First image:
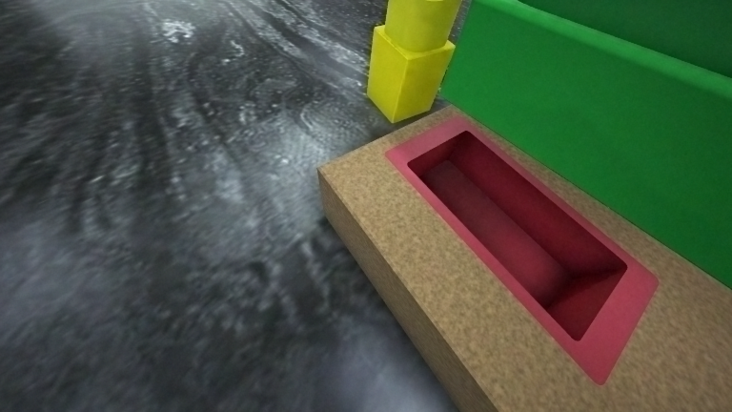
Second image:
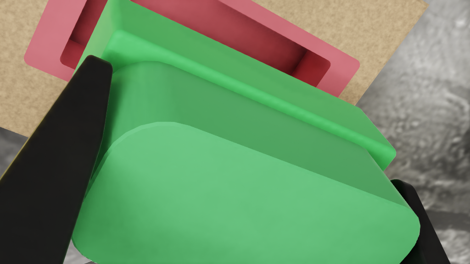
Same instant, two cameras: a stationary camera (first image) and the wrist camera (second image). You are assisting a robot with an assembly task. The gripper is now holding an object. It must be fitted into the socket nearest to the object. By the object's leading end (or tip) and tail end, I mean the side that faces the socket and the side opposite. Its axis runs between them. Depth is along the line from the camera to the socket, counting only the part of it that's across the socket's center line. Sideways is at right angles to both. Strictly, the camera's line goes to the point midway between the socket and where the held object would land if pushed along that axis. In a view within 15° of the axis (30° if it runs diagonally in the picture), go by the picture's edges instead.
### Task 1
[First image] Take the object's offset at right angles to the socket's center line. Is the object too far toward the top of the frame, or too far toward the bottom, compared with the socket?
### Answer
Too far toward the top
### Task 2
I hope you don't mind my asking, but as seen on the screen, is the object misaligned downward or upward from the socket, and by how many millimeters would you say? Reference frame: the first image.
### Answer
Upward, 1.1 mm
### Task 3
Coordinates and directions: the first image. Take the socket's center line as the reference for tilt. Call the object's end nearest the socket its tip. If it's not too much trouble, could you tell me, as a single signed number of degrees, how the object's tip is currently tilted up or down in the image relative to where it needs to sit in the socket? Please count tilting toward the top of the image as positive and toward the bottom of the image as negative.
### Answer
-5°
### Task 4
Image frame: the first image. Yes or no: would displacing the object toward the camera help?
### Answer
Yes
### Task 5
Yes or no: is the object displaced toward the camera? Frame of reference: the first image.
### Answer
No
